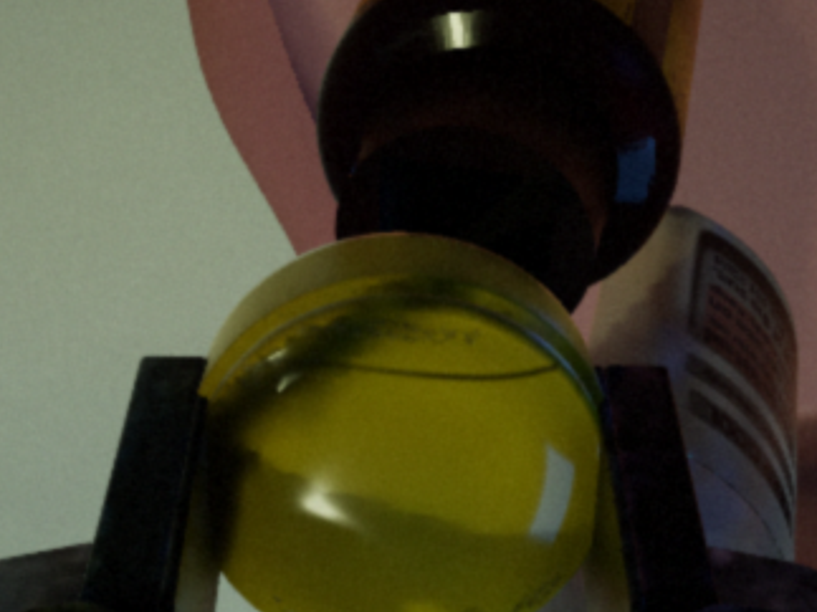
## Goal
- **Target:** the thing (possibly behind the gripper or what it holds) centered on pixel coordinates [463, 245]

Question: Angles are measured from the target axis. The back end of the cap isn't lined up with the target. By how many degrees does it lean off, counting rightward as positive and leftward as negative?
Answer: +10°
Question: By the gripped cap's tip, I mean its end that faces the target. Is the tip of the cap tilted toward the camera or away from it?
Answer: away
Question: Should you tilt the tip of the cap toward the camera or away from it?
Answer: toward
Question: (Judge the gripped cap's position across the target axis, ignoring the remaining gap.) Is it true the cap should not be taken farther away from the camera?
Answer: No
